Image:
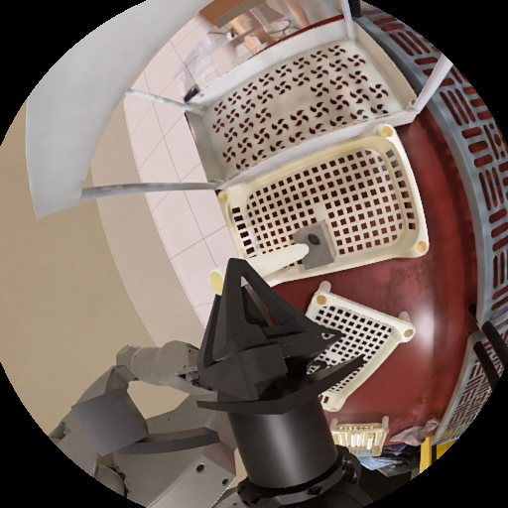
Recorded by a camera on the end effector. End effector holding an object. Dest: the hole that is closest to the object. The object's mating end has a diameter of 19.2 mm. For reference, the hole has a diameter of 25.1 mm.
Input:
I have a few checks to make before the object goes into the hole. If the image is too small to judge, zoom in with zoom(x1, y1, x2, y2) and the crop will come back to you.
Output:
zoom(270, 200, 370, 300)
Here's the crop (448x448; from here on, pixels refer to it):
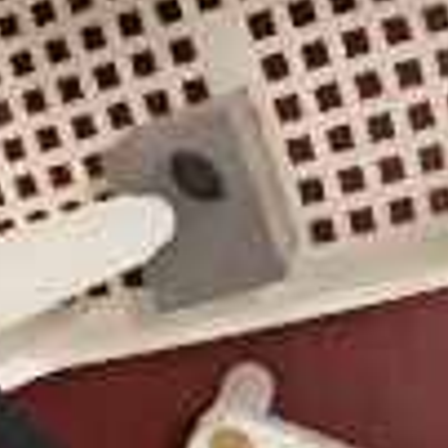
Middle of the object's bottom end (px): [151, 221]
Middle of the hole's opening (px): [184, 191]
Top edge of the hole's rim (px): [187, 150]
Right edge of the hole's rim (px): [224, 197]
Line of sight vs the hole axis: 17.0 deg
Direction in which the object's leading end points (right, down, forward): [0.64, -0.19, 0.74]
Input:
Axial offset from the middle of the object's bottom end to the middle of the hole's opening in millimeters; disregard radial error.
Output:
Hard to tell at this size: about 2 to 29 mm. A closer look would settle it.
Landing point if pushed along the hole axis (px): [163, 207]
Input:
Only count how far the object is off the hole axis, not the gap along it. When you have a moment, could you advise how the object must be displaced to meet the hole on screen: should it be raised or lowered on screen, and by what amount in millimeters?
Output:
Raised, 6 mm
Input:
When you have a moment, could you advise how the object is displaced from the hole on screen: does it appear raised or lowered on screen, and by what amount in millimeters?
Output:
Lowered, 6 mm
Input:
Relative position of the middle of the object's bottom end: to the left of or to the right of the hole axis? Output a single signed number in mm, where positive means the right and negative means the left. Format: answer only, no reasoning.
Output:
-6
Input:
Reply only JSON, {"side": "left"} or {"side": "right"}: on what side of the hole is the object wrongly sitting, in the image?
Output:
{"side": "left"}
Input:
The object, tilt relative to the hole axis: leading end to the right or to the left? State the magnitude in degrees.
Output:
12.7 deg right
